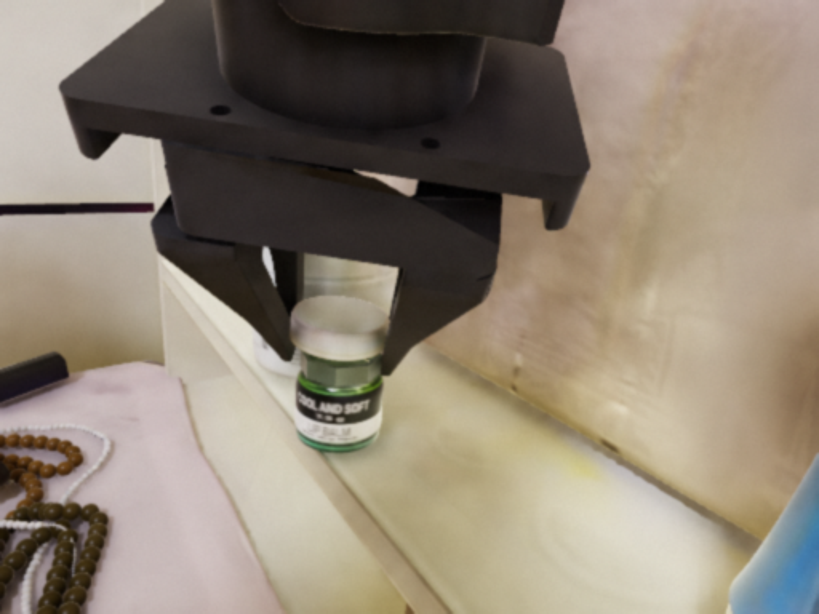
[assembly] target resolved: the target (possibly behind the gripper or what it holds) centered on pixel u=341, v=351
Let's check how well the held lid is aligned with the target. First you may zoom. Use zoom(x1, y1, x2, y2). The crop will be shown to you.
zoom(260, 240, 420, 400)
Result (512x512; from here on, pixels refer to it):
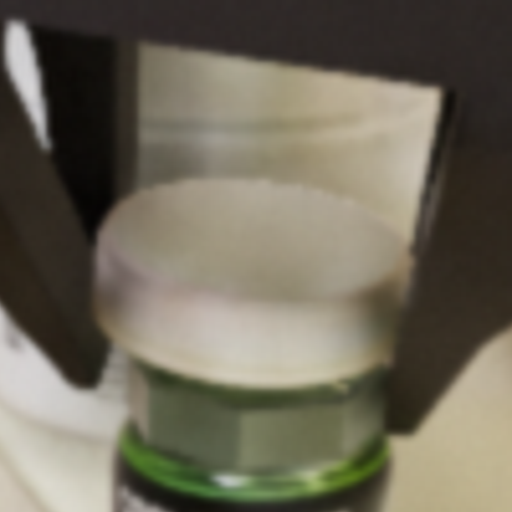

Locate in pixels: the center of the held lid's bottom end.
(250,314)

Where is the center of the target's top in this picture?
(259,358)

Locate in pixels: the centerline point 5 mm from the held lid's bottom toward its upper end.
(255,271)

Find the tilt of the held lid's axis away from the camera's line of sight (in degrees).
64

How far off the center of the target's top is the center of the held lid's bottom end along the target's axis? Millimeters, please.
4.3 mm

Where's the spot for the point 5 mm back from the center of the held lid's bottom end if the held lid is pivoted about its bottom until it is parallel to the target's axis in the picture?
(253,269)

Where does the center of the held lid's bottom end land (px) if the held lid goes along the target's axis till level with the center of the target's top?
(248,352)

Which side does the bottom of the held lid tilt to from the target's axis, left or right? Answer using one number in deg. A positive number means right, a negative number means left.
-3

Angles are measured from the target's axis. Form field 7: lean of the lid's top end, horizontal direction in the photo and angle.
Right, 3°

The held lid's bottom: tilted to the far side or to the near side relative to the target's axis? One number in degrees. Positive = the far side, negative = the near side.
+5

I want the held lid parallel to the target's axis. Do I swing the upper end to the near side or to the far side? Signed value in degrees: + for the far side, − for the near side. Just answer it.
+5
